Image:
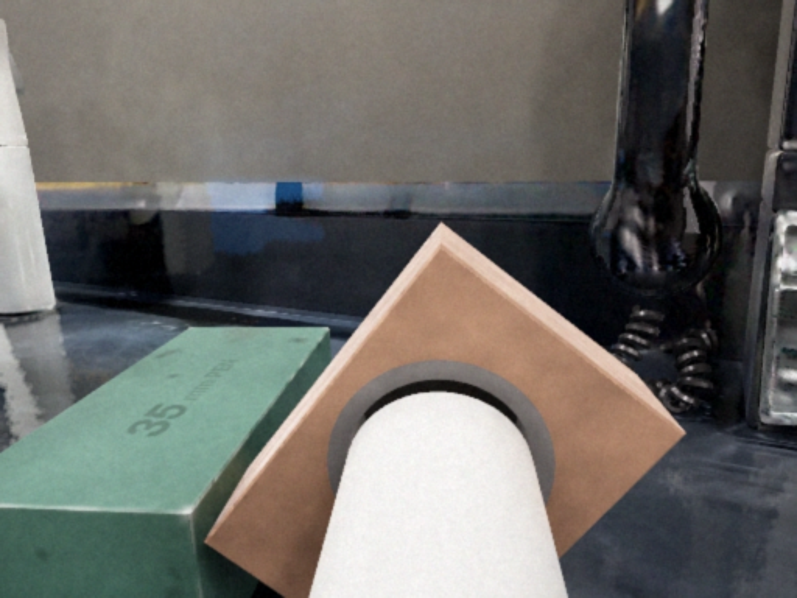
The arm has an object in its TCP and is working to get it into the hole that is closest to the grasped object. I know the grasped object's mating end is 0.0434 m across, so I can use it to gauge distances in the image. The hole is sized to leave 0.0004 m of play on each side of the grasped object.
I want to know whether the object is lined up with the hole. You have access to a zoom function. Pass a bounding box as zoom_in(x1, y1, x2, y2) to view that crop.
zoom_in(260, 218, 640, 598)
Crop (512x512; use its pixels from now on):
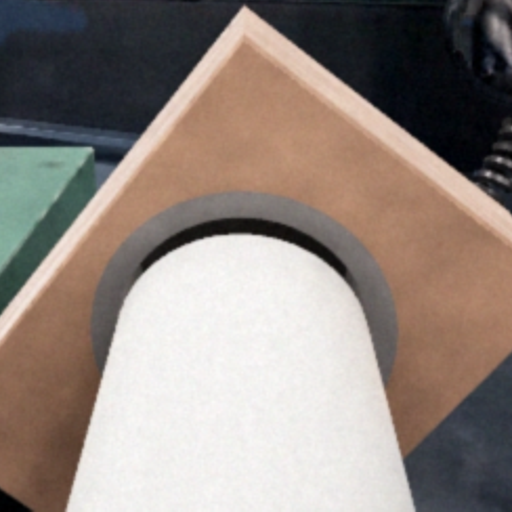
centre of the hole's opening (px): (242, 335)
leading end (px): (241, 346)
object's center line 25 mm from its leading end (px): (240, 446)
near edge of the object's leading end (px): (242, 231)
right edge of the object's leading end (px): (368, 349)
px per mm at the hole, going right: 5.7
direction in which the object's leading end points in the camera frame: [0.07, -0.30, 0.95]
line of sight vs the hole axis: 30°
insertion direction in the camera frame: [0.07, -0.25, 0.97]
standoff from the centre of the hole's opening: 2.5 mm
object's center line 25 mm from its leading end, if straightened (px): (240, 438)
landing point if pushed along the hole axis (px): (241, 338)
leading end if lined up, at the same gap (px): (242, 343)
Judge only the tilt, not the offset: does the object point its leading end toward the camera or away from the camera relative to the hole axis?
toward
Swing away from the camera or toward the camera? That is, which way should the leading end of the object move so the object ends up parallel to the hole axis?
away
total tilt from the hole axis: 3°
